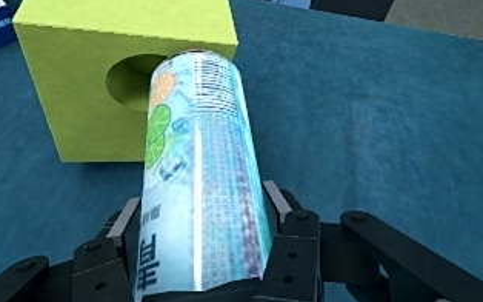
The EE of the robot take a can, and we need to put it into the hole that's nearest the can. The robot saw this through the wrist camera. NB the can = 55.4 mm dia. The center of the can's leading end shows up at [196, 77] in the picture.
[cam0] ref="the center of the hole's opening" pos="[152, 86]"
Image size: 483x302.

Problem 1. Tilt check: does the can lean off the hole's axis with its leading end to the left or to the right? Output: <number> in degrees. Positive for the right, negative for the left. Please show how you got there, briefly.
Leading end at [196, 77]
50 mm back along its center line: [200, 148]
If it were straight, that would be at [202, 147]
The difference has a component of 1.5 px to the left
At about 1.9 px/mm, that's 1.5 / 1.9 = 0.8 mm
Its tail end leans asin(0.8 / 50) = 1° that way, so its leading end points to the right
Answer: 1
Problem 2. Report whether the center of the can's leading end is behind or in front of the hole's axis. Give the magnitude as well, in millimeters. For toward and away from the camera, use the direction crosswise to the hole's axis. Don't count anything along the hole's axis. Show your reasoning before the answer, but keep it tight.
Leading end at [196, 77], hole at [152, 86]
Gap along the axis ≈ 2.5 mm
Pushed straight in, it lands at [196, 74]
Its miss has a component of 10.7 px toward the viewer
Scale that way ≈ 1.03 px/mm
Offset = 10.7 / 1.03 = 10.4 mm
Answer: 10.4 mm in front
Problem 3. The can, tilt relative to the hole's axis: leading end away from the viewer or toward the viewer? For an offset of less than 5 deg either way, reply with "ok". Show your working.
Leading end at [196, 77]
50 mm back along its center line: [200, 148]
If it were straight, that would be at [202, 147]
The difference has a component of 0.5 px away from the viewer
At about 0.95 px/mm, that's 0.5 / 0.95 = 0.5 mm
Its tail end leans asin(0.5 / 50) = 1° that way, so its leading end points toward the viewer
Answer: ok
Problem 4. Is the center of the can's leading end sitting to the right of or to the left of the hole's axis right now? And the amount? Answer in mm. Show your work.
Leading end at [196, 77], hole at [152, 86]
Gap along the axis ≈ 2.5 mm
Pushed straight in, it lands at [196, 74]
Its miss has a component of 43.7 px to the right
Scale that way ≈ 1.58 px/mm
Offset = 43.7 / 1.58 = 27.7 mm
Answer: 27.7 mm right
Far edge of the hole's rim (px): [155, 111]
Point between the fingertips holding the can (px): [204, 211]
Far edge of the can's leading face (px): [194, 101]
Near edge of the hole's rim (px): [149, 53]
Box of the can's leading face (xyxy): [155, 48, 235, 101]
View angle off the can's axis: 48 deg
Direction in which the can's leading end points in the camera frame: [-0.13, -0.76, 0.64]
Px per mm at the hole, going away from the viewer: 1.0
